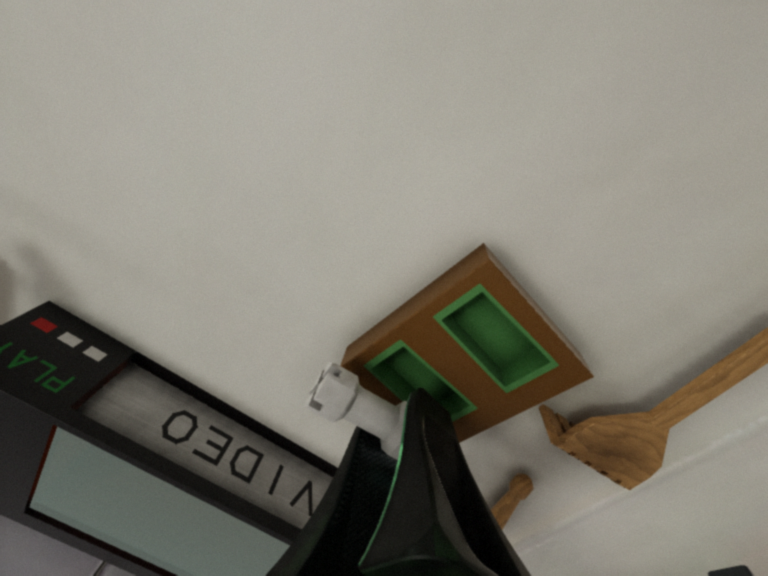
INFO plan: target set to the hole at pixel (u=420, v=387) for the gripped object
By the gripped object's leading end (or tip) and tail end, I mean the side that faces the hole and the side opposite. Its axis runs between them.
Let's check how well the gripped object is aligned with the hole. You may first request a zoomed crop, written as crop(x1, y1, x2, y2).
crop(200, 170, 550, 520)
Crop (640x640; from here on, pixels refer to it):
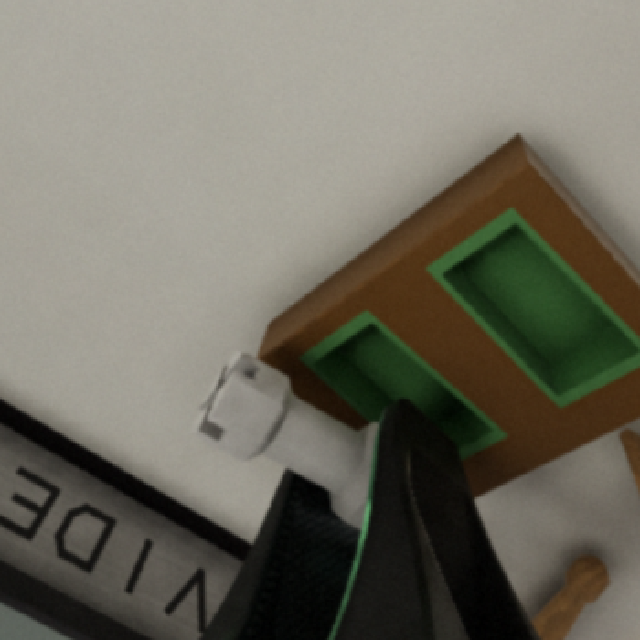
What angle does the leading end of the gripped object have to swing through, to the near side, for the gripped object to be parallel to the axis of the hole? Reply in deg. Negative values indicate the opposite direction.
0
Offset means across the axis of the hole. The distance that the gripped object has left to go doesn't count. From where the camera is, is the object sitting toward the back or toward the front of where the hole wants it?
front
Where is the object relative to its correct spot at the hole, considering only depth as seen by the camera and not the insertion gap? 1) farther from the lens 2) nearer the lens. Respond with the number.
2
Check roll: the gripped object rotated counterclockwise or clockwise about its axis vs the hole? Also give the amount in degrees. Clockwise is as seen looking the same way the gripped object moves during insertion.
counterclockwise, 13°
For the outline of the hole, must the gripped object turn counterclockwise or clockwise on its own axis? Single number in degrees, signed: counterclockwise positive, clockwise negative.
-13
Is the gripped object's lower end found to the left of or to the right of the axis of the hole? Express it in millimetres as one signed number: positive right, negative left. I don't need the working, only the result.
-22.7
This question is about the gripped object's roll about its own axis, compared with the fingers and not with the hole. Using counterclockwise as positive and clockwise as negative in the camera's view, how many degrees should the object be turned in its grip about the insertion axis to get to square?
-15°
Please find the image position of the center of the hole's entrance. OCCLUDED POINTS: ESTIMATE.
(402, 398)
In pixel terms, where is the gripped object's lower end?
(310, 402)
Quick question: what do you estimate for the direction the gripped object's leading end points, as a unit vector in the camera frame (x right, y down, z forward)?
[0.12, -0.48, 0.87]
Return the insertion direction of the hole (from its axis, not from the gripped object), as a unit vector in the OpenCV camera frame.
[0.13, -0.47, 0.87]
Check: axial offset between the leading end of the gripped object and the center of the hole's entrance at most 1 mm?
no
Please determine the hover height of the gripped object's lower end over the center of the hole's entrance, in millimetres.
12.5 mm
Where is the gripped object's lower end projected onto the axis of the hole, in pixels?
(400, 435)
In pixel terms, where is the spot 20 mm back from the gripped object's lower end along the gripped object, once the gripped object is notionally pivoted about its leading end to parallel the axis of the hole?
(294, 470)
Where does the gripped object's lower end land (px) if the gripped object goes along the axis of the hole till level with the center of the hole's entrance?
(318, 367)
